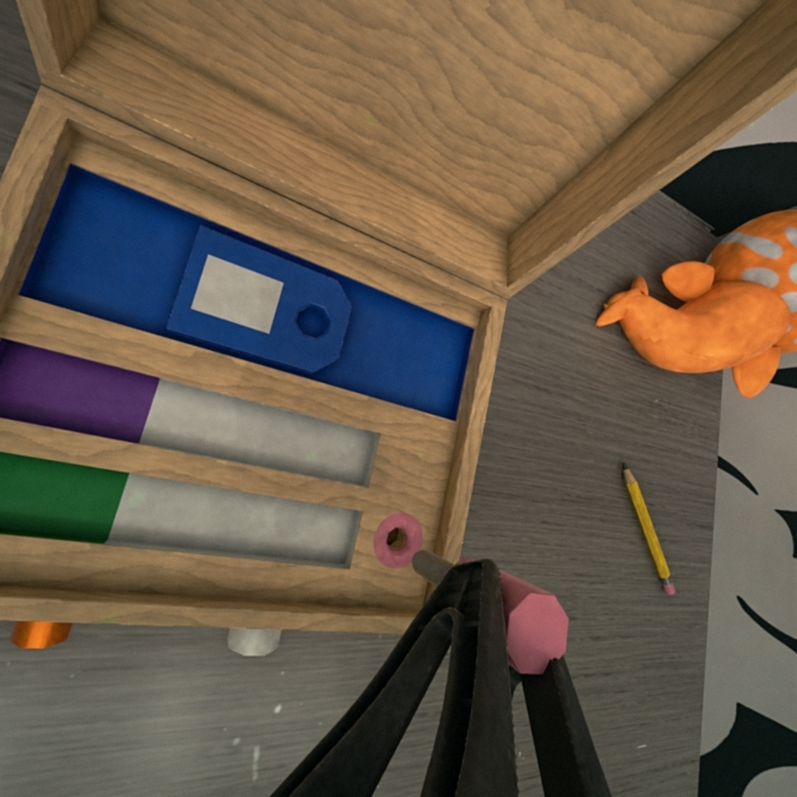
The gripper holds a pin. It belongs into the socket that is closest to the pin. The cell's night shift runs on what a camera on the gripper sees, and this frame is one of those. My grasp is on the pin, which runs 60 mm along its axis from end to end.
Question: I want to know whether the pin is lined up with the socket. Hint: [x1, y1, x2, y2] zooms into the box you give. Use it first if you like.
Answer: [370, 480, 500, 610]
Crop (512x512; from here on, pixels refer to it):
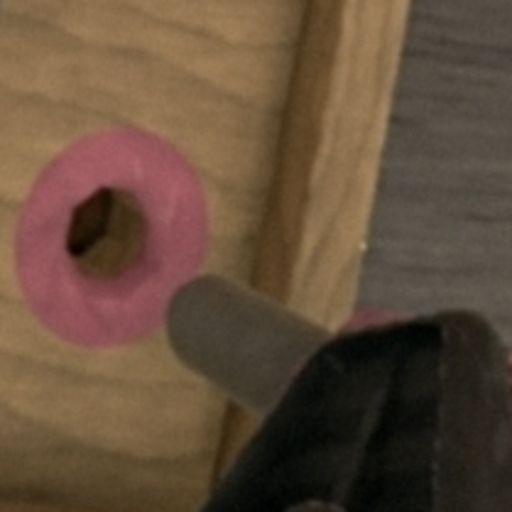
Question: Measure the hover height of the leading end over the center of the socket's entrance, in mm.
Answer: 26.1 mm
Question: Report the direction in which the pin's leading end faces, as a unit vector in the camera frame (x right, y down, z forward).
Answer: [-0.35, 0.13, 0.93]
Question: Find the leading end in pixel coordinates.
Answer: (191, 311)
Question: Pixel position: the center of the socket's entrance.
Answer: (114, 237)
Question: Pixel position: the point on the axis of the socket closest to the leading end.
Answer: (239, 316)
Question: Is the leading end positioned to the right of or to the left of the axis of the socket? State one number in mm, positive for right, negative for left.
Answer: -4.8
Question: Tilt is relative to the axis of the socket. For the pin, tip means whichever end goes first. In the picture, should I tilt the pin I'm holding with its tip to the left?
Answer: Yes
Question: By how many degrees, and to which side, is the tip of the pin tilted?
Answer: 4.0° to the right
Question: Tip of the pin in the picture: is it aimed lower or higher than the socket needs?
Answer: lower
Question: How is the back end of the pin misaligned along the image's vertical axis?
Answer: Tilted up
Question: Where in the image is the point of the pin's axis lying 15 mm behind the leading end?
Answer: (269, 359)
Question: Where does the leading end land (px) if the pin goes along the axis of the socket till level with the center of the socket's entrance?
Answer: (71, 231)
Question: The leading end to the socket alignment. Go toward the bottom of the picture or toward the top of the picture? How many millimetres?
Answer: down, 1.1 mm
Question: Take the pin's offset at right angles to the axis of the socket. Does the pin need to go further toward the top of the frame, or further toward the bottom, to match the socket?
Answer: Further toward the bottom
